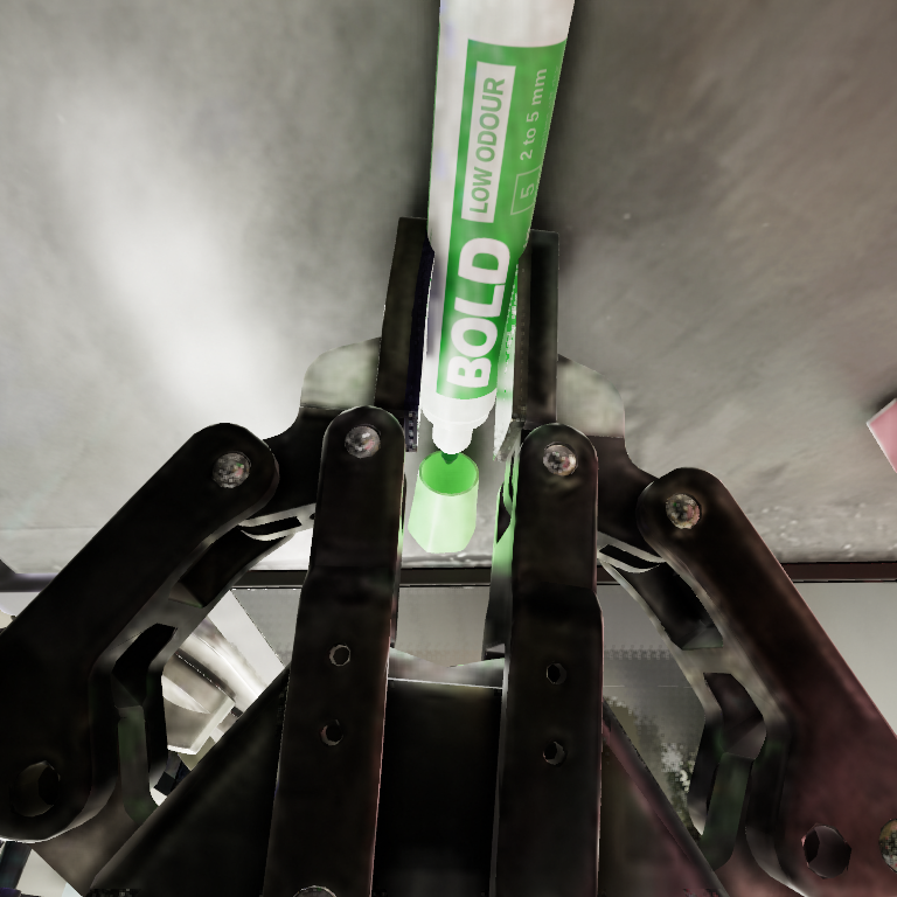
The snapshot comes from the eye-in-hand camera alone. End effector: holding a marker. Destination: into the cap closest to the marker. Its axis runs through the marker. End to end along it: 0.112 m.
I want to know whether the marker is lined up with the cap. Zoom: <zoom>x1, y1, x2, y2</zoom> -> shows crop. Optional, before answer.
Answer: <zoom>340, 350, 520, 530</zoom>
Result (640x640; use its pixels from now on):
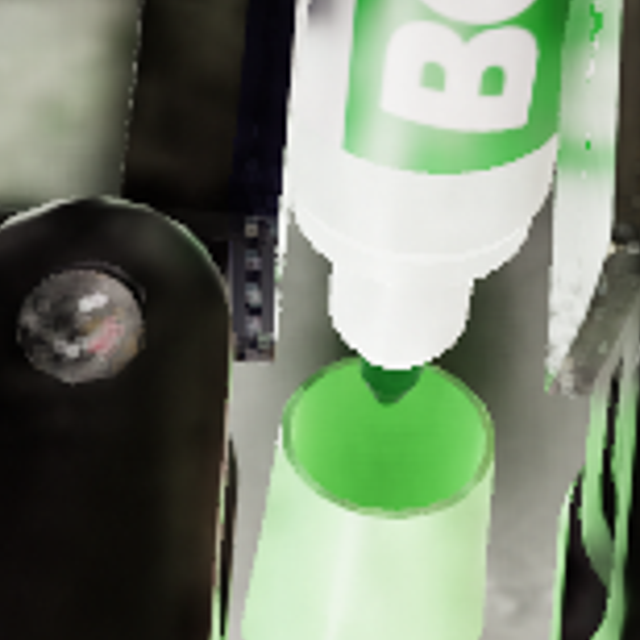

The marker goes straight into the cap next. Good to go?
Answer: Yes. It's lined up and straight, so push it straight in.
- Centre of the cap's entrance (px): [388, 434]
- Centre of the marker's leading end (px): [387, 398]
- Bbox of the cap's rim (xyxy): [290, 361, 484, 511]
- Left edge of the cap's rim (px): [290, 421]
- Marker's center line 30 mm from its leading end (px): [428, 73]
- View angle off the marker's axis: 41°
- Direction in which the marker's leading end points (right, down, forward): [-0.08, 0.67, 0.74]
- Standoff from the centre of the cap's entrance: 0.0016 m
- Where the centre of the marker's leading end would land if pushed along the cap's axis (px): [385, 412]
